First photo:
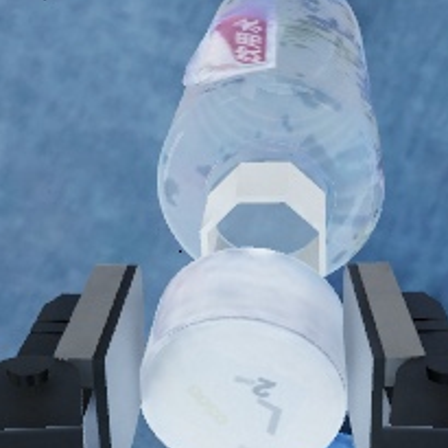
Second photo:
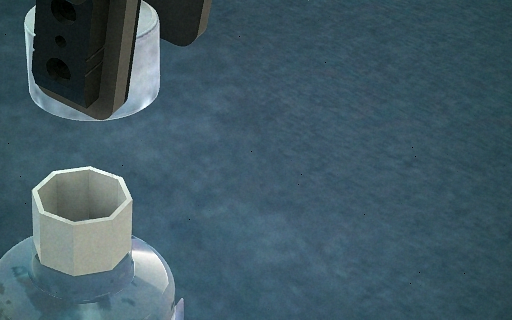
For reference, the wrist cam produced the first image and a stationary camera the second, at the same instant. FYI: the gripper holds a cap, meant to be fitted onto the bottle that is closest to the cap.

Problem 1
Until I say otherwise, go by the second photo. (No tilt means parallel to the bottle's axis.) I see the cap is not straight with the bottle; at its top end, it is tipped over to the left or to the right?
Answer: It is tipped to the left.
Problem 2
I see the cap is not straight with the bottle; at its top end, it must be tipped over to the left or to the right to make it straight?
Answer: It must be tipped to the right.
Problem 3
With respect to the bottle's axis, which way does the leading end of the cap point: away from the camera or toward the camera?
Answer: toward
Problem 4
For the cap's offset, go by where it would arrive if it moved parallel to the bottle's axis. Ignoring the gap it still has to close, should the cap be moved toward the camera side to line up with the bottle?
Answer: No
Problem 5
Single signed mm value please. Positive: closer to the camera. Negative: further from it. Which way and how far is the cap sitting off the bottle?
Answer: 2
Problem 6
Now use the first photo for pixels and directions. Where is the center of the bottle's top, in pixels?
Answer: (262, 253)
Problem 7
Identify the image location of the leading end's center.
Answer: (252, 325)
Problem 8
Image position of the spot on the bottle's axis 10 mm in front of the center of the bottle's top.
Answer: (260, 276)
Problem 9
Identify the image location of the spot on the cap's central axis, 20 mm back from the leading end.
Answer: (241, 398)
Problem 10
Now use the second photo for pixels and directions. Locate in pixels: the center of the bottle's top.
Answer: (82, 194)
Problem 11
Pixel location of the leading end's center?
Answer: (95, 91)
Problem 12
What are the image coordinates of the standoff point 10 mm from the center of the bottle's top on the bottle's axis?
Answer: (82, 164)
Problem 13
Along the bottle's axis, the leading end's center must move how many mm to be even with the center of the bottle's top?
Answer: 34 mm
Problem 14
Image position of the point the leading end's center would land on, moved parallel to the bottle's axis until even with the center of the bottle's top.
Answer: (93, 197)
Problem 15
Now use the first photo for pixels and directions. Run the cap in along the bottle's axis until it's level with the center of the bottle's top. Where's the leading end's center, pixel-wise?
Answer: (260, 238)
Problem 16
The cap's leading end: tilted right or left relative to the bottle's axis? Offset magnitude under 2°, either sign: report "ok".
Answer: ok
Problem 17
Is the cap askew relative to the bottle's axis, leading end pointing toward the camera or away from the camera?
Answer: toward
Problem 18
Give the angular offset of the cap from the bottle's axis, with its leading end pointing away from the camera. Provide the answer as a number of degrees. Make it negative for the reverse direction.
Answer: -4.3
